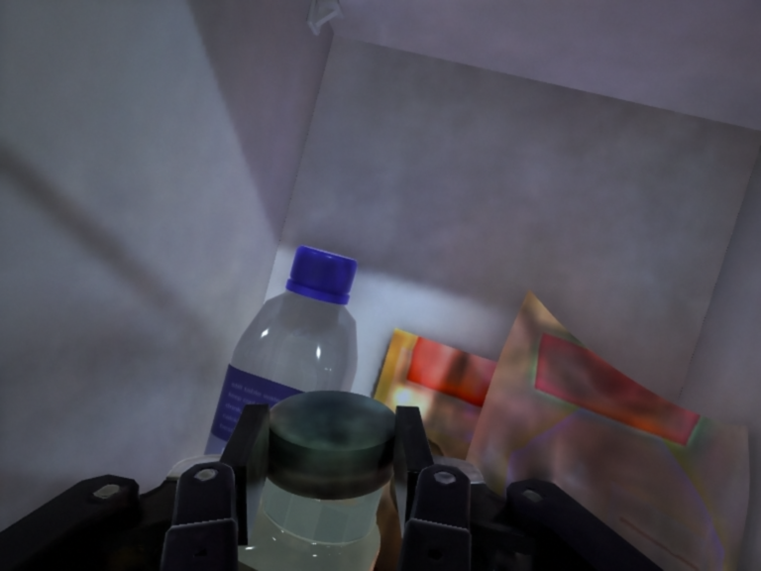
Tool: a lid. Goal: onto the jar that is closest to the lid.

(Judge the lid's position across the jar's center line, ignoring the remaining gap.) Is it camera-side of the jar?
Yes.

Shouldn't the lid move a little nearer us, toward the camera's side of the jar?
No

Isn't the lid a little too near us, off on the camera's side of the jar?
Yes

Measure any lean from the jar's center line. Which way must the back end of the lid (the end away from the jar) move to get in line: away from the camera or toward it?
Away from the camera

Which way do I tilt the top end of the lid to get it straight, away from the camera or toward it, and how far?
Away from the camera, 5.6 degrees

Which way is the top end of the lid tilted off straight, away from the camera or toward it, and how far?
Toward the camera, 5.6 degrees

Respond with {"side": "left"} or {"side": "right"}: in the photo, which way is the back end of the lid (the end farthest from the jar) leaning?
{"side": "left"}

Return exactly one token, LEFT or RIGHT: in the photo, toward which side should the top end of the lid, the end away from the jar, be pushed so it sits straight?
RIGHT

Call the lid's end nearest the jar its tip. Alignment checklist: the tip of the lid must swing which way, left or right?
left
